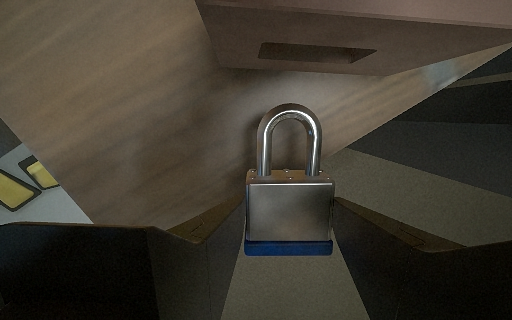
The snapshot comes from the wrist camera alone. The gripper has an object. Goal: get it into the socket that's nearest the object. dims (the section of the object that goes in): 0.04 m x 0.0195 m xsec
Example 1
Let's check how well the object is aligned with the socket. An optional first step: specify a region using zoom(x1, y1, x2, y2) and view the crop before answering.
zoom(150, 0, 430, 280)
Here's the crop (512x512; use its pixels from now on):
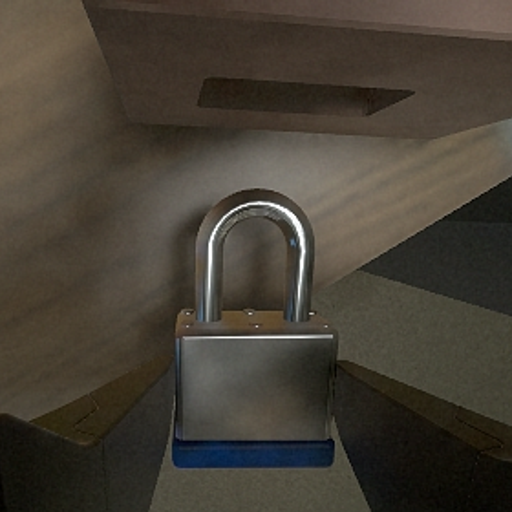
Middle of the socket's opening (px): [296, 99]
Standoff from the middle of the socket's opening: 18.1 mm
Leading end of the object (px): [257, 188]

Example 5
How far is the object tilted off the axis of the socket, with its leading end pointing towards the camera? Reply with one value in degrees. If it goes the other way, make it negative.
0.8

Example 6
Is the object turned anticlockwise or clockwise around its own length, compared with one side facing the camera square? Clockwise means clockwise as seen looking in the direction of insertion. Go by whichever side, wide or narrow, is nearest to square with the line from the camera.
Clockwise
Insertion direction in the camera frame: [0.04, -0.98, -0.20]

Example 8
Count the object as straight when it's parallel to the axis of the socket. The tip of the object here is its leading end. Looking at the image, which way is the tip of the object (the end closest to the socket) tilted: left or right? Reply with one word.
left

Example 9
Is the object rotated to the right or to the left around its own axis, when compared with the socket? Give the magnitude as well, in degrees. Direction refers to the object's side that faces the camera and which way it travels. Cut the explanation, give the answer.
3.6 degrees left

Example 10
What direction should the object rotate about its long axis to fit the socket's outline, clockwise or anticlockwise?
Clockwise
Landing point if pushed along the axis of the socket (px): [263, 108]

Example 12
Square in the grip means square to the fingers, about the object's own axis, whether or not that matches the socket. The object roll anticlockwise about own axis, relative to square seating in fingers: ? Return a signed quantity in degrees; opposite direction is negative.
-4.0
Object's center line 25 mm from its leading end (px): [253, 288]

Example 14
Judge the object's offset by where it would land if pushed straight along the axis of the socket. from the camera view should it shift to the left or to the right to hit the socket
to the right

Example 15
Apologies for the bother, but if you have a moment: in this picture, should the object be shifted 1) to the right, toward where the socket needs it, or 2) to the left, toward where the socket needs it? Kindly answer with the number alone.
1

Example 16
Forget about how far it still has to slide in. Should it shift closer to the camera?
Yes

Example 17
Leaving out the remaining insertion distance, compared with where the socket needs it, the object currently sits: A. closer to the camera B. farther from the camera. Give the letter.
B
